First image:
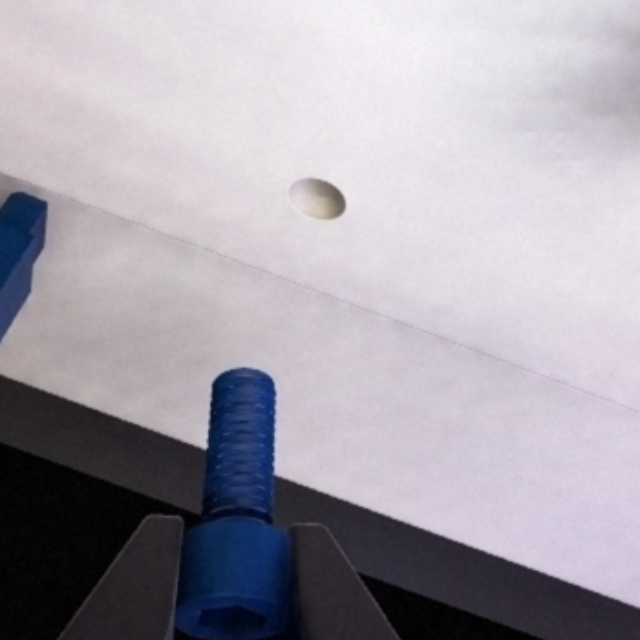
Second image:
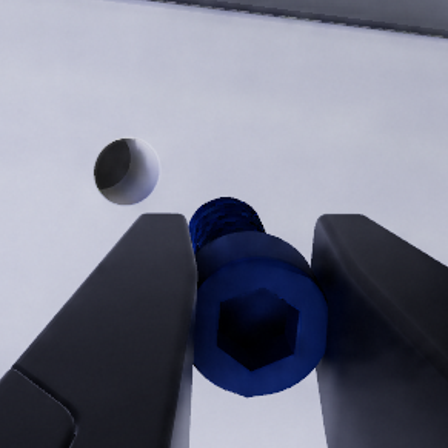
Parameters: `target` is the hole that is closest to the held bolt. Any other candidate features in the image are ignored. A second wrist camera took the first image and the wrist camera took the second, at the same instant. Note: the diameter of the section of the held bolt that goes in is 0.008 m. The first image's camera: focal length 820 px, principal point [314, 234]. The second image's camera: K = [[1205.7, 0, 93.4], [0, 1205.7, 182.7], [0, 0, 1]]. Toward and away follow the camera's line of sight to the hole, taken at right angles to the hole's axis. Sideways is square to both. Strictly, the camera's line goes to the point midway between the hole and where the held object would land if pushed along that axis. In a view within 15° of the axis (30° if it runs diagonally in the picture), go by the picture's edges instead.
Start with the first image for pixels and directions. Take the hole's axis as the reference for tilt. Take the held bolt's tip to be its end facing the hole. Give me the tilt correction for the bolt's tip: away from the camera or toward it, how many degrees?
Toward the camera, 7°
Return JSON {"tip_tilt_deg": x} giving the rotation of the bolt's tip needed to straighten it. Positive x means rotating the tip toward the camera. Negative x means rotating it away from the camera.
{"tip_tilt_deg": 7}
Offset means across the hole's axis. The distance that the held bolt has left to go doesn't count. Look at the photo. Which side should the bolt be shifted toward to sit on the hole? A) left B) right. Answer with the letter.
B
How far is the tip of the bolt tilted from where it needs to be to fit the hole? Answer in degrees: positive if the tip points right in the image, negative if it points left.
-14°
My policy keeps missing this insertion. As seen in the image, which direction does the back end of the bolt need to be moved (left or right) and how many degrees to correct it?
Left, 14 degrees
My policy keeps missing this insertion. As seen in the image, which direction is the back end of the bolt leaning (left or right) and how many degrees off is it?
Right, 14 degrees
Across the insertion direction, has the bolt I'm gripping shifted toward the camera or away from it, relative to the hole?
It has shifted toward the camera.
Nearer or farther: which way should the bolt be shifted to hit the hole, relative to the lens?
Farther
